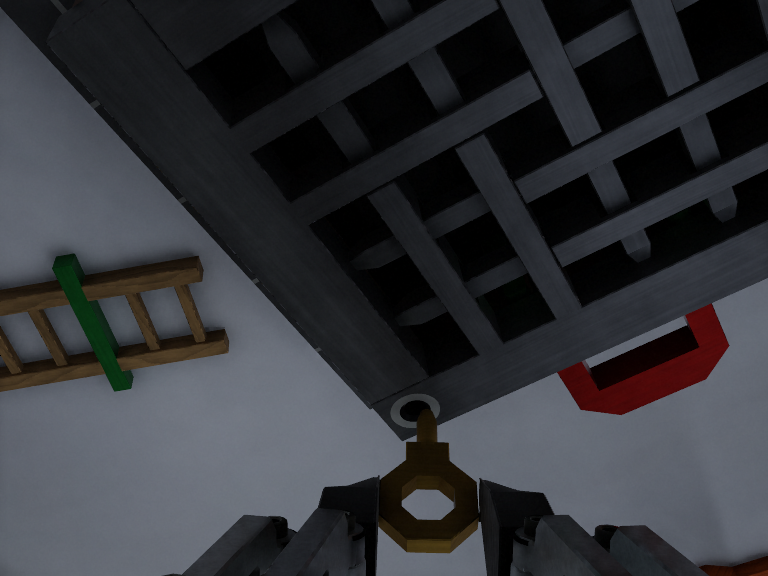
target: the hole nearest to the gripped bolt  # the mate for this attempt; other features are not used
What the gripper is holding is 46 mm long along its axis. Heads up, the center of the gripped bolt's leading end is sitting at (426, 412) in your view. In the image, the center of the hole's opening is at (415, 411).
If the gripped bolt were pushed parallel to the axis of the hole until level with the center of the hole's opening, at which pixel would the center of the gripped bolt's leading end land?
(425, 404)
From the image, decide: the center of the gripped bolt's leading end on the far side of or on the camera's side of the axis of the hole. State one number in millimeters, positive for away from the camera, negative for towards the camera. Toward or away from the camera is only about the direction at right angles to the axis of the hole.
-2
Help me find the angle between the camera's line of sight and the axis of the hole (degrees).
48°
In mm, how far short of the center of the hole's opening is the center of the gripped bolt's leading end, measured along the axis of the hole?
3 mm
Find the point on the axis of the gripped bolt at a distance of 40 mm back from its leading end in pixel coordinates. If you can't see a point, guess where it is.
(428, 528)
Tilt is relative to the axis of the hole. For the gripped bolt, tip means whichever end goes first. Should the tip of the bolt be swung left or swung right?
It should be swung left.
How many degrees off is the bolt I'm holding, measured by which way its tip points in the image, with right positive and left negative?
7°
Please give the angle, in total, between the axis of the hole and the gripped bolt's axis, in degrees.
7°
